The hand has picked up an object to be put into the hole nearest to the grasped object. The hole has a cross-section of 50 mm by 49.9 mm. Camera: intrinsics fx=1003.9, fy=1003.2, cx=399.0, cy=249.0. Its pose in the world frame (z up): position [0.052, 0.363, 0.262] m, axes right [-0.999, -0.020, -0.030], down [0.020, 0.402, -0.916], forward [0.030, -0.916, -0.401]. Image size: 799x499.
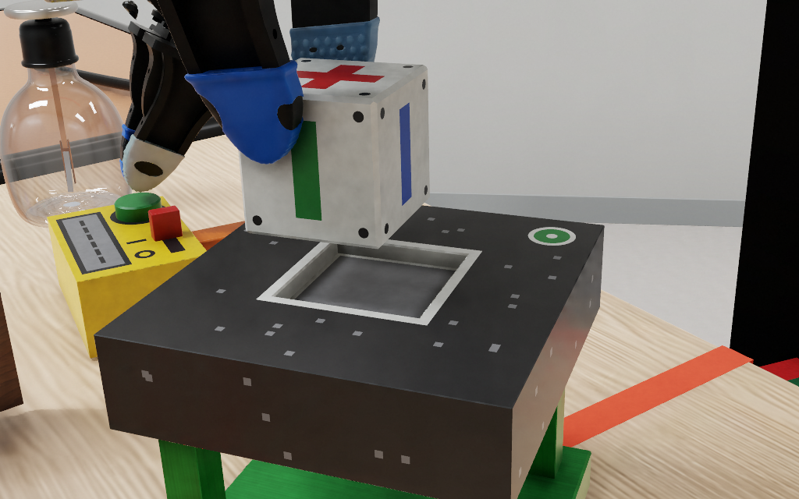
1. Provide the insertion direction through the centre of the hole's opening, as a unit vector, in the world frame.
[0.00, 0.00, -1.00]
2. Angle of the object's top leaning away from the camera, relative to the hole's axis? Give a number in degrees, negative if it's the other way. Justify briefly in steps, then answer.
Leading end at [340, 216]
30 mm back along its center line: [336, 130]
If it were straight, that would be at [336, 131]
The difference has a component of 0.3 px away from the camera
At about 0.89 px/mm, that's 0.3 / 0.89 = 0.3 mm
Its top leans asin(0.3 / 30) = 1° that way, so its leading end points towards the camera
Final answer: +1
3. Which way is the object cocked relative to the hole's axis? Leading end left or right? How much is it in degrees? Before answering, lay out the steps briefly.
Leading end at [340, 216]
30 mm back along its center line: [336, 130]
If it were straight, that would be at [336, 131]
The difference has a component of 0.3 px right
At about 3.07 px/mm, that's 0.3 / 3.07 = 0.1 mm
Its top leans asin(0.1 / 30) = 0° that way
Final answer: 0°
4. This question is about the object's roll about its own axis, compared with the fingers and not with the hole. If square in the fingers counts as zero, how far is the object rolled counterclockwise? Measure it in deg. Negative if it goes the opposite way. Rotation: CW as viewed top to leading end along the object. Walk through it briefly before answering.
Across its leading end, its midline runs from [277, 209] to [407, 224]
Square in the fingers, that would run from [276, 209] to [408, 223]
So it's rolled about 1° clockwise
Final answer: -1
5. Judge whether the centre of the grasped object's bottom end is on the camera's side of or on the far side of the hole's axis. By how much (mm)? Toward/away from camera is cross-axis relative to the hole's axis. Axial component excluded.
Far side, 11.7 mm
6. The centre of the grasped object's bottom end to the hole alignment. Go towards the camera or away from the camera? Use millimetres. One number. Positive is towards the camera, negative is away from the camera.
+11.7
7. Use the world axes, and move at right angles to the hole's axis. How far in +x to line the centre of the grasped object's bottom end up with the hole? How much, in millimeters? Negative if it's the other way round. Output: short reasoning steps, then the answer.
Move right ≈ 10.2 mm, along [-1.00, -0.08, 0.00]
Move away from the camera ≈ -11.7 mm, along [0.08, -1.00, 0.00]
x: 10.2 × -1.0 + -11.7 × 0.08 = -11.1 mm
Final answer: -11.1
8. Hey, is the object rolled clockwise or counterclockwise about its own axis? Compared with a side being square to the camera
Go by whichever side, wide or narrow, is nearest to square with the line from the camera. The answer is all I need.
Clockwise
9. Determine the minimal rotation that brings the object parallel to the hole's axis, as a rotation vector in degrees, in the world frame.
[-1, 0, 0]
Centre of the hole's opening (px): [374, 274]
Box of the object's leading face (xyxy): [243, 186, 431, 251]
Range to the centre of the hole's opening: 33.6 cm
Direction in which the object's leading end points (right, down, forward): [0.03, 0.92, 0.39]
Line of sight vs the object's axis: 69°
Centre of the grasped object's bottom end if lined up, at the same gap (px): [372, 228]
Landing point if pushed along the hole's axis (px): [343, 261]
